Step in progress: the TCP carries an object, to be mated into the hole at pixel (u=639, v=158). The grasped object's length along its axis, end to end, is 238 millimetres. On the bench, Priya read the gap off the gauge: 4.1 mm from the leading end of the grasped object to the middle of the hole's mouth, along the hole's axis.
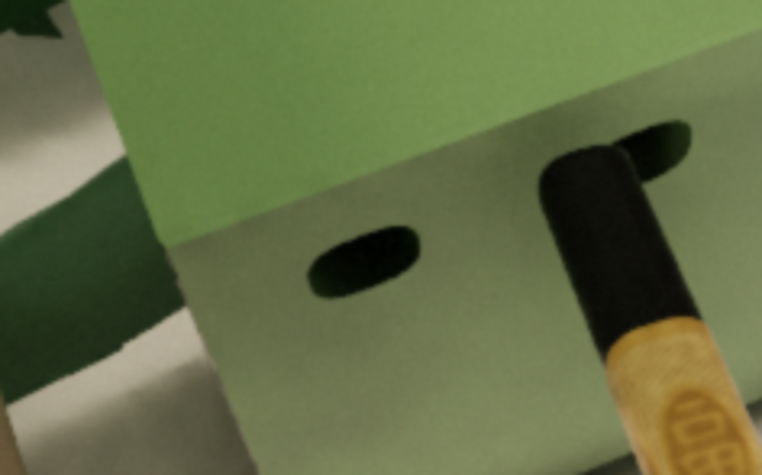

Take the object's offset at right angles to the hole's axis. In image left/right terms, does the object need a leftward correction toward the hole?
No

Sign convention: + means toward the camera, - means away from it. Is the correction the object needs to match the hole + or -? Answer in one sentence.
The correction is -.

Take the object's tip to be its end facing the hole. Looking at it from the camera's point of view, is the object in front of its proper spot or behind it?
front

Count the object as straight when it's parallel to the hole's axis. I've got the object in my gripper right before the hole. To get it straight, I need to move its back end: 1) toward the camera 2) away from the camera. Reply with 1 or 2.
2

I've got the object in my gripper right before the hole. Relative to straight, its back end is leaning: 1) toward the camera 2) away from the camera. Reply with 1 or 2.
1

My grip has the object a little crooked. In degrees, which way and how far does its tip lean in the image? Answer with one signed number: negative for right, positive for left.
-2°

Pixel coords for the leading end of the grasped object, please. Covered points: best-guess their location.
[583, 177]

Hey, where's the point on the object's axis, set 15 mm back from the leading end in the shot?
[648, 332]

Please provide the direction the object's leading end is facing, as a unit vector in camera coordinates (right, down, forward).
[-0.30, -0.65, 0.70]

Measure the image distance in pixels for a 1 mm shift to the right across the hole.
13.6

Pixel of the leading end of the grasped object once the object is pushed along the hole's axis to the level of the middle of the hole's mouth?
[559, 129]

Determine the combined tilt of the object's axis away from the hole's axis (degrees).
19°
